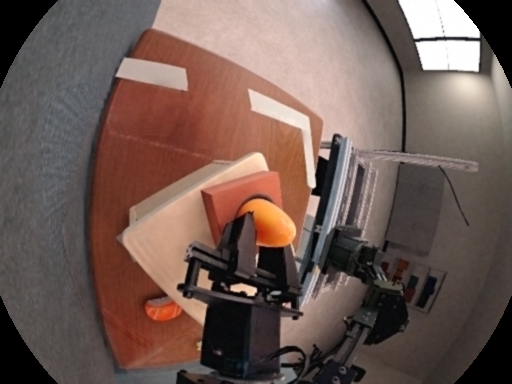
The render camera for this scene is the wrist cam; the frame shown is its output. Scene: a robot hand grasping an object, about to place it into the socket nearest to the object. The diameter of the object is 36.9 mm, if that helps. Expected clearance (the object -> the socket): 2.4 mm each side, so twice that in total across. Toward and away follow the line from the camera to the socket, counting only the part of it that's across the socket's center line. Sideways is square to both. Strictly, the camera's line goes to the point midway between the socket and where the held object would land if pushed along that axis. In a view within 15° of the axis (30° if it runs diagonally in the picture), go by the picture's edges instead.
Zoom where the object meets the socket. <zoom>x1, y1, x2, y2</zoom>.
<zoom>180, 150, 300, 270</zoom>
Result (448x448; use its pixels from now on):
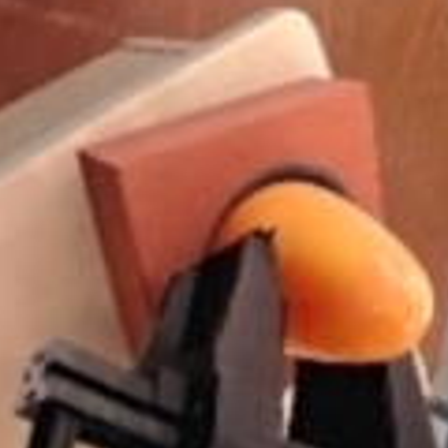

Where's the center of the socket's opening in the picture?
(288, 263)

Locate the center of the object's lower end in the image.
(284, 263)

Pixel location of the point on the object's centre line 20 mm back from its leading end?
(333, 285)

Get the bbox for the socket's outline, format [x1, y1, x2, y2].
[209, 173, 356, 349]

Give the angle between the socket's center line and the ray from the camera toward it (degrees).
41

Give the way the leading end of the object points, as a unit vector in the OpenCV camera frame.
[-0.49, -0.09, 0.87]

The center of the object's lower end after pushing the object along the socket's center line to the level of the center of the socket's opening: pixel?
(278, 260)

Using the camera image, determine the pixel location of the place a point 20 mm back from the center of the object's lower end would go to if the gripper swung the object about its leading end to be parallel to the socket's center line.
(343, 290)

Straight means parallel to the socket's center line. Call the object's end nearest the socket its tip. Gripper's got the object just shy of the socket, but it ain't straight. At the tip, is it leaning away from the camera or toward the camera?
Away

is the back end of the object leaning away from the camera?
no

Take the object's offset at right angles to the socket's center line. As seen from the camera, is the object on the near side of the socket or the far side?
near

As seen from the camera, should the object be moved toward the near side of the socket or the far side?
far

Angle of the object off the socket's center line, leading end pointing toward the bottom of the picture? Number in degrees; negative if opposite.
0
